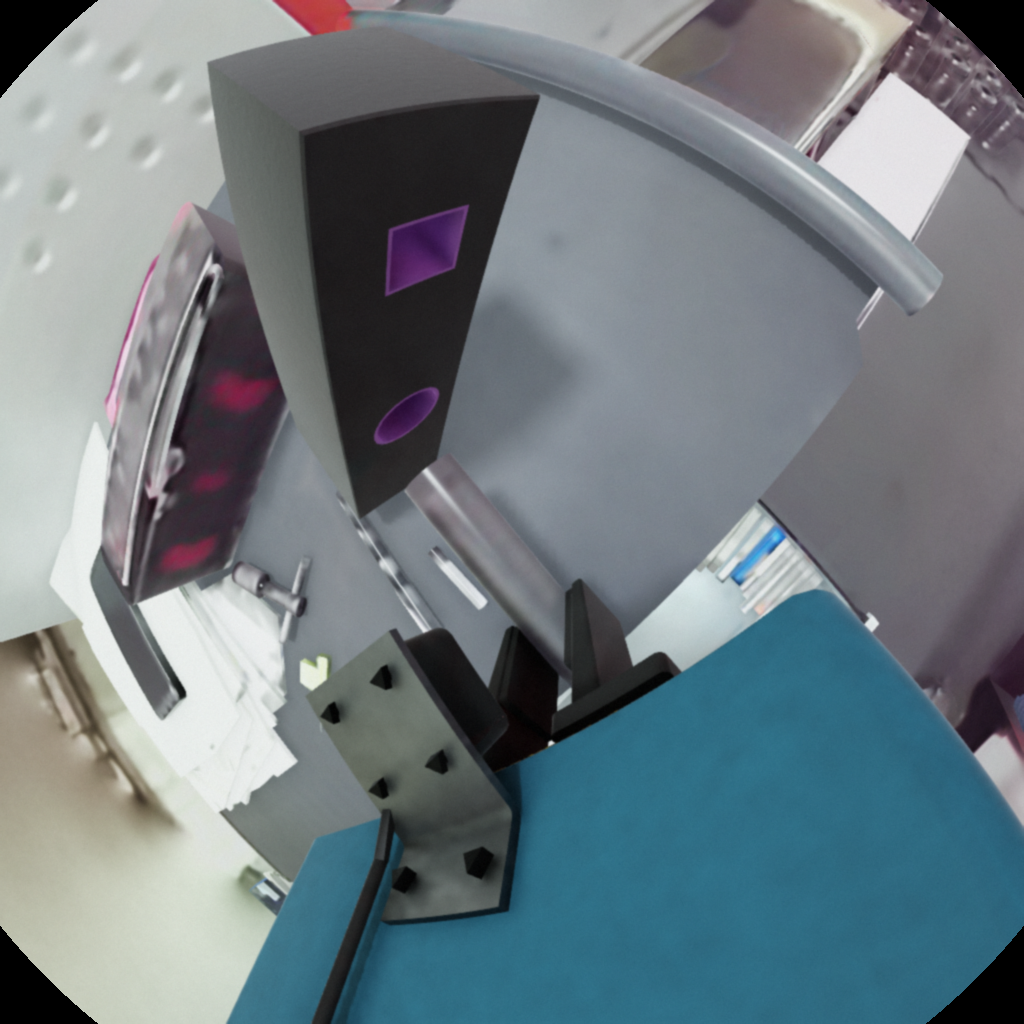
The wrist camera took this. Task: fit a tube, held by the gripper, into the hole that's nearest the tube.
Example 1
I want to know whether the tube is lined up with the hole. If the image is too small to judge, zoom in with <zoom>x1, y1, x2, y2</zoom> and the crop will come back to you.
<zoom>260, 300, 620, 660</zoom>
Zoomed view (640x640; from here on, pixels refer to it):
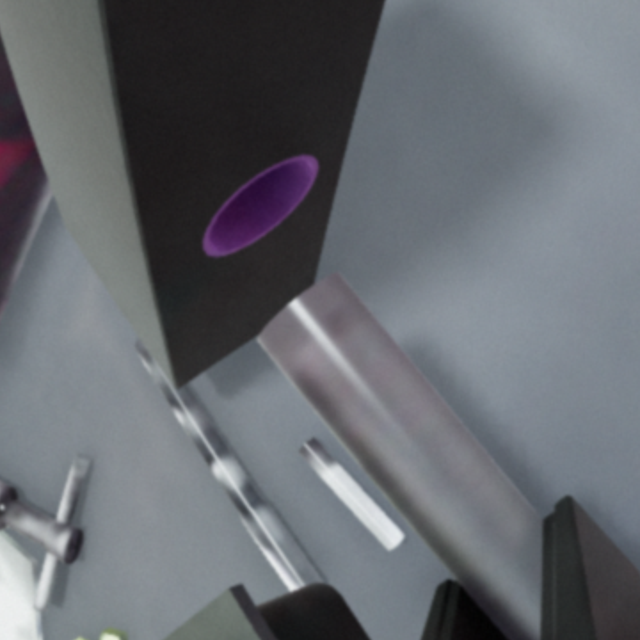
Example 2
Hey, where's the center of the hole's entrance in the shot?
x=261, y=207
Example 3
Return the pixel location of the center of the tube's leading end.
x=293, y=301
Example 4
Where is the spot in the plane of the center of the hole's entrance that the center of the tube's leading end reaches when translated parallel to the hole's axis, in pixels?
x=239, y=230
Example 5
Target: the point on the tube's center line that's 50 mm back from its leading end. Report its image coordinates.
x=458, y=502
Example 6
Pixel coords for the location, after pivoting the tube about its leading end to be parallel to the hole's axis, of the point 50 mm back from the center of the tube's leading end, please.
x=457, y=508
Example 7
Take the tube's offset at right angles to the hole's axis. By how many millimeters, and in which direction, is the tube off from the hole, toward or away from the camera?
2.2 mm away from the camera
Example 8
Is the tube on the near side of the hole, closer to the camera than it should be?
No
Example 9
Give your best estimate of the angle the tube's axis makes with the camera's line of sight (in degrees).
80.2 degrees
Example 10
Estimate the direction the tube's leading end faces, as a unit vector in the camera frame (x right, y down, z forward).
[-0.63, -0.77, -0.02]
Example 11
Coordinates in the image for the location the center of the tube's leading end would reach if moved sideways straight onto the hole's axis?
x=317, y=278
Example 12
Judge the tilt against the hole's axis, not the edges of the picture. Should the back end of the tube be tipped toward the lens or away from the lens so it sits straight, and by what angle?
Toward the lens, 6.4°
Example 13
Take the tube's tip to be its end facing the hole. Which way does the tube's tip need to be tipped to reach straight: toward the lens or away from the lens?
Away from the lens, by 6.4°.
